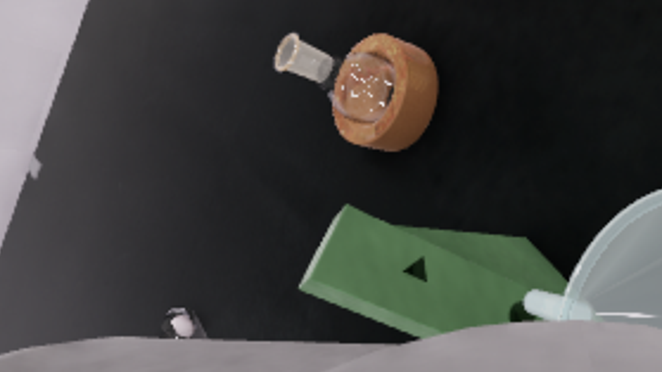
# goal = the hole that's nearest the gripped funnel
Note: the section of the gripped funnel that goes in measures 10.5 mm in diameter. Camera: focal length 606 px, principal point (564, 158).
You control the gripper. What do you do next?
Swing the gripped funnel's rear end 14 degrees toward the top of the picture and 7 degrees to the far side, pivoting on its leading end. Move the gripped funnel 4.2 mm toward the bottom of the picture and 5.6 mm to the near side. Then slide it straight in.
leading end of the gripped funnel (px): (534, 301)
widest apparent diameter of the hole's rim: 30 px
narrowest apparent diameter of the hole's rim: 26 px
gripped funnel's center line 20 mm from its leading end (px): (555, 308)
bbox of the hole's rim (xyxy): [509, 301, 535, 331]
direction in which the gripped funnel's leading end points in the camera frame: [-0.46, 0.08, 0.88]
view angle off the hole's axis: 28 degrees
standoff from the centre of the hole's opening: 3.2 mm
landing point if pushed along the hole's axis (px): (531, 302)
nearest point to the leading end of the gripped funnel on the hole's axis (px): (525, 315)
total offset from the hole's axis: 7.0 mm
